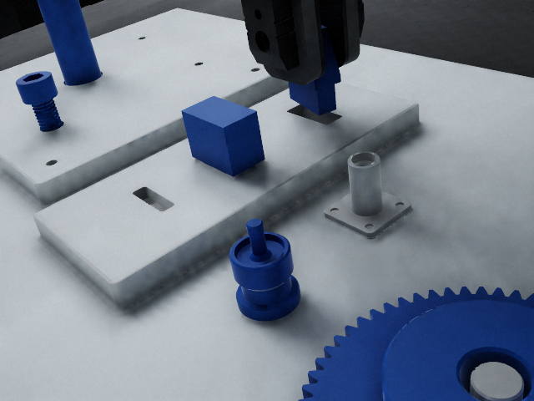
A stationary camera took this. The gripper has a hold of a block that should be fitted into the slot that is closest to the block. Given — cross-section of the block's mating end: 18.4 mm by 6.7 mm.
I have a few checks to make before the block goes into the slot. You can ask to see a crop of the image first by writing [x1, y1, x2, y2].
[260, 60, 370, 170]
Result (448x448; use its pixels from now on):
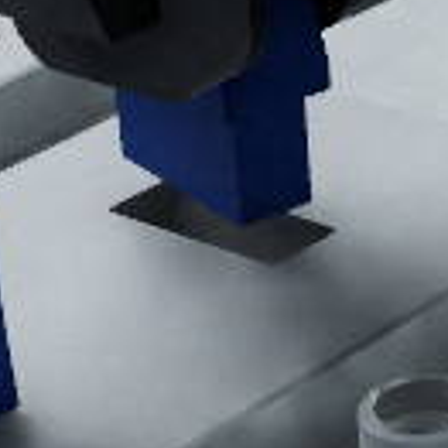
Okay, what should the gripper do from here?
Roll the block 13.8° counterclockwise, as seen from its rear end. Then guide it straight in.
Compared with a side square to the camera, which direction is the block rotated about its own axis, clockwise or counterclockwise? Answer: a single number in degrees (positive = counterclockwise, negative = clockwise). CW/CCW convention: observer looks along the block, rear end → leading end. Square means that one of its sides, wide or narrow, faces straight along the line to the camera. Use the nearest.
+30.1
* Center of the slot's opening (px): [220, 218]
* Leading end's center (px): [214, 178]
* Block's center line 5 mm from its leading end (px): [209, 120]
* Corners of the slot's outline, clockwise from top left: [107, 210], [169, 176], [338, 226], [275, 262]
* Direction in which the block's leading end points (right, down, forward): [0.12, 0.83, 0.54]
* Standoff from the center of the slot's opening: 3.7 mm
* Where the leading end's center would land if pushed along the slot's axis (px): [219, 219]
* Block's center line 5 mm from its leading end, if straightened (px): [207, 120]
